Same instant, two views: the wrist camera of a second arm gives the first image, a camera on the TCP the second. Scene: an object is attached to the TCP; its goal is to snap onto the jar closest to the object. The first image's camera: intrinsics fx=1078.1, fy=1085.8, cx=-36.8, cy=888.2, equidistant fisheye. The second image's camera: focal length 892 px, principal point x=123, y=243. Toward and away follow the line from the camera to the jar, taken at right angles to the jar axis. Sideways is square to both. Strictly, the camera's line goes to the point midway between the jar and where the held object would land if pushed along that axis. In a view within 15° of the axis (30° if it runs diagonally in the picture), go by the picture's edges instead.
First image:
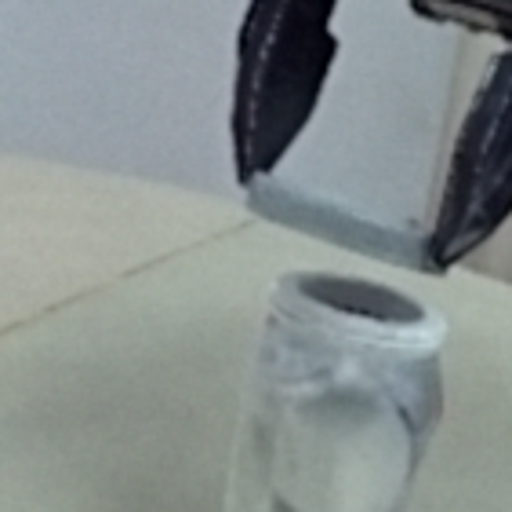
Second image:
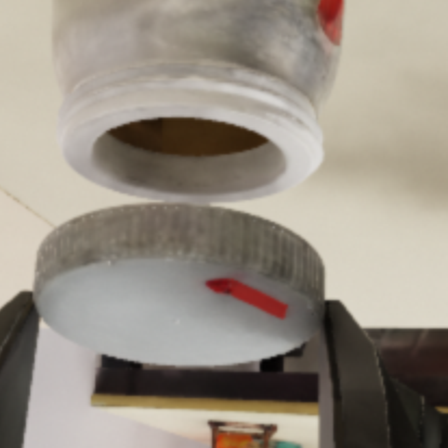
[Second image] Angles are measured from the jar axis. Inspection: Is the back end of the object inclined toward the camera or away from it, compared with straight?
The back end is inclined 10° toward the camera.

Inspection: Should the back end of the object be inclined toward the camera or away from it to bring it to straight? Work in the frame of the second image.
The back end should be inclined 10° away from the camera.

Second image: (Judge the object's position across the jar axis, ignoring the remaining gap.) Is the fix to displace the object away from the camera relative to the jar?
No

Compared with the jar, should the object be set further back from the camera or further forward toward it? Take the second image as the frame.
Further forward

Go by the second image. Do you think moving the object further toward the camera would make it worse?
No
